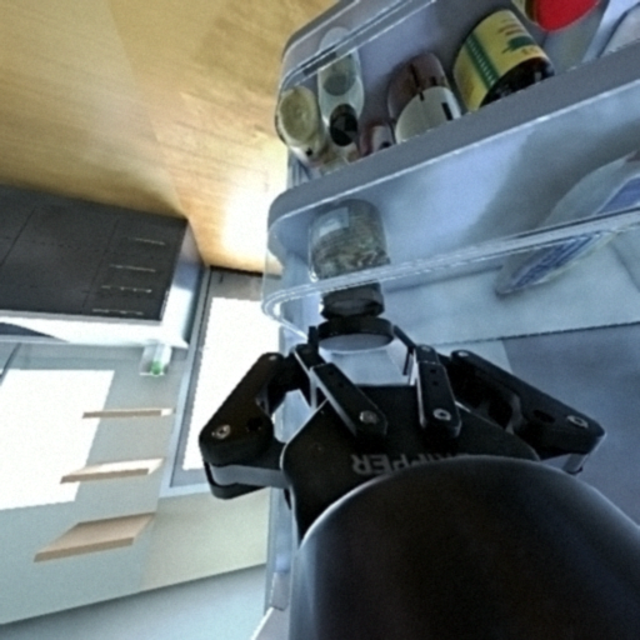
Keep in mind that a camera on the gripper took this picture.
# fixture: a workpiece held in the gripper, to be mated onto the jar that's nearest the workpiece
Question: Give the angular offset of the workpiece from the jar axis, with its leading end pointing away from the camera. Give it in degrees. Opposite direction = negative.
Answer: -1
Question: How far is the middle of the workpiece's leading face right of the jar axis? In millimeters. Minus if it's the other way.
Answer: 0
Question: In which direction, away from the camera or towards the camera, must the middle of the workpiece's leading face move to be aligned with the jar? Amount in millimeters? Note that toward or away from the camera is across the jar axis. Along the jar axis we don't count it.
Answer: Unclear from this view: somewhere between 3 mm towards and 9 mm away. A closer look or another angle would help.
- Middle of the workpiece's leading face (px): [352, 328]
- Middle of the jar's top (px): [352, 312]
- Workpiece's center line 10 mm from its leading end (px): [353, 341]
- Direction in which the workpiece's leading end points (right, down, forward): [-0.02, -0.94, 0.34]
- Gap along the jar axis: 14 mm
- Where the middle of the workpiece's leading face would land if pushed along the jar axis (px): [351, 311]
